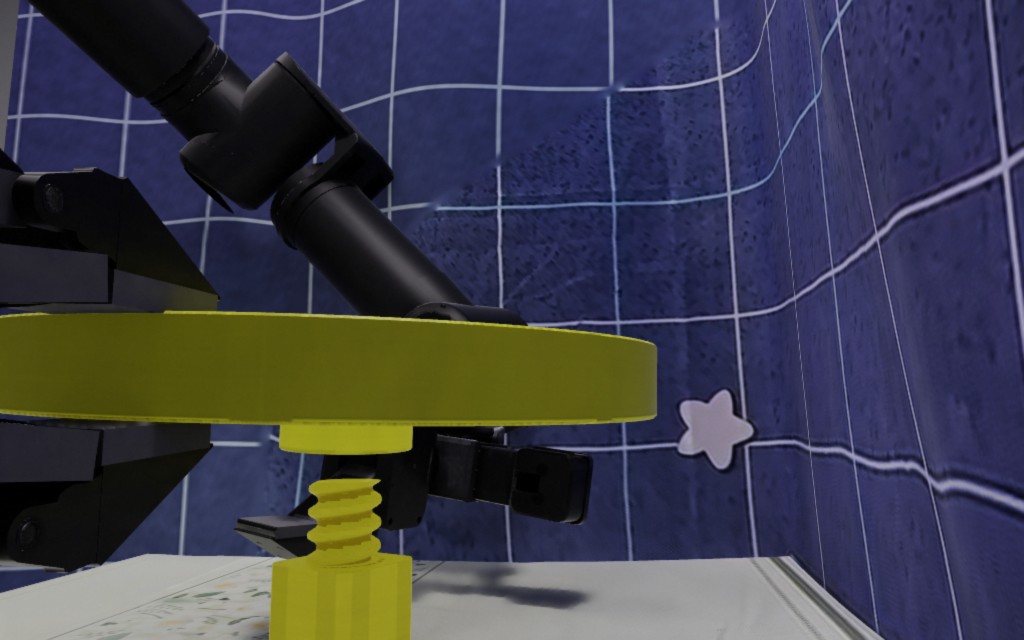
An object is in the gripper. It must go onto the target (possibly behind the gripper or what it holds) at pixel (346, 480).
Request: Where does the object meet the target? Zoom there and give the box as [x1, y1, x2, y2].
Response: [220, 280, 450, 510]
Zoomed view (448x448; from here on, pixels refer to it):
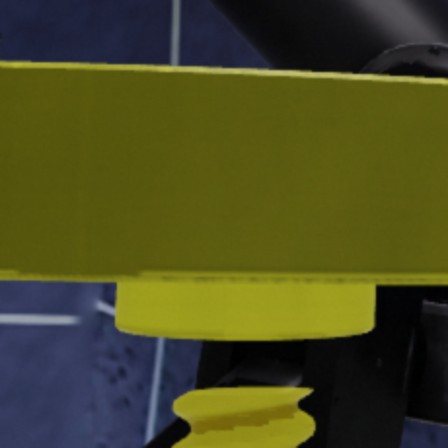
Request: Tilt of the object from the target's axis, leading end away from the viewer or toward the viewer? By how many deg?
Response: Away, 4°
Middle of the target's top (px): (246, 391)
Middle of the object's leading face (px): (246, 328)
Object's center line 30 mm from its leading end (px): (254, 144)
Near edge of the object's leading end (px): (246, 340)
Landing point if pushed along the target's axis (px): (245, 388)
